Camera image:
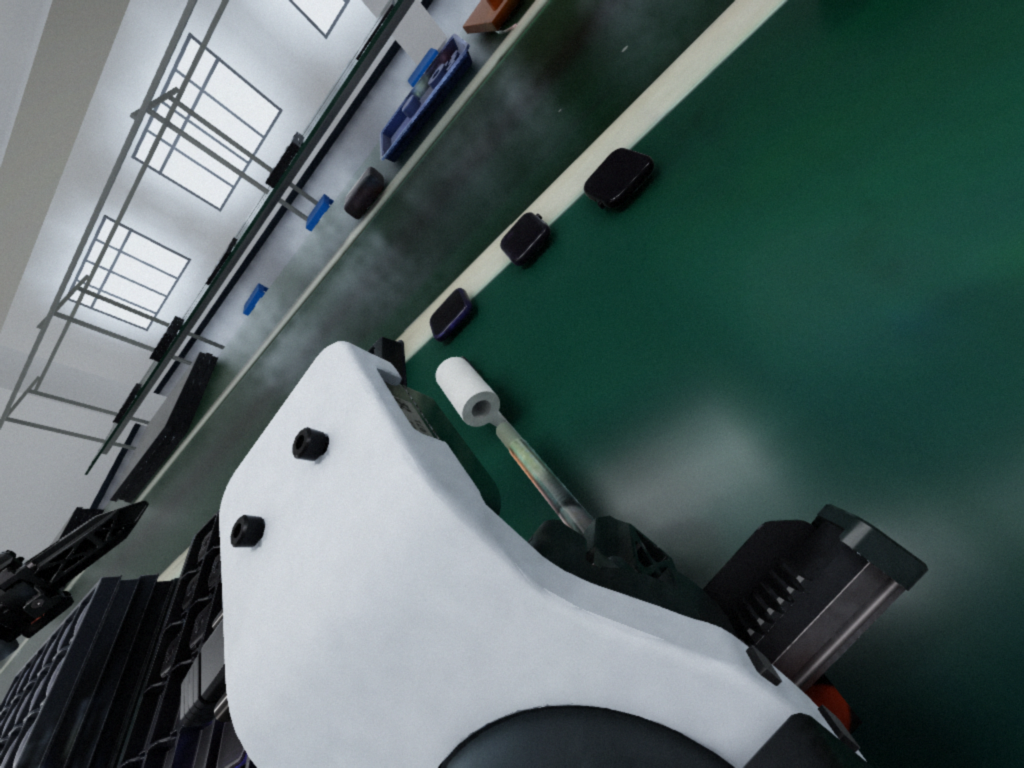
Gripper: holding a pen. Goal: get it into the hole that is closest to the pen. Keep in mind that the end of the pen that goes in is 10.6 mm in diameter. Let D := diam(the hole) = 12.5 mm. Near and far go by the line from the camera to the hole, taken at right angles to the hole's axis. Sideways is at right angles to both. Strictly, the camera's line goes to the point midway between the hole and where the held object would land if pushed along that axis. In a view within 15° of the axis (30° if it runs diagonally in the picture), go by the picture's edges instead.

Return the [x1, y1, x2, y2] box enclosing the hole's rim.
[471, 400, 491, 418]

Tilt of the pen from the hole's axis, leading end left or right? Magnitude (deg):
0°

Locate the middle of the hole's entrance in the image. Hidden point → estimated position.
(481, 409)

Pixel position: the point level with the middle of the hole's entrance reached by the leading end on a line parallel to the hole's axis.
(488, 410)

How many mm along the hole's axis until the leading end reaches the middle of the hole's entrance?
19.7 mm

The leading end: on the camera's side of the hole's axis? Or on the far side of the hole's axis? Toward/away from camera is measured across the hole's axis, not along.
far side

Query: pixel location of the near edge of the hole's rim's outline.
(476, 403)

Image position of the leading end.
(502, 428)

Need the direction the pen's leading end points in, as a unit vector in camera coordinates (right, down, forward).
[-0.47, -0.47, 0.75]

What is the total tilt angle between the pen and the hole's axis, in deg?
0
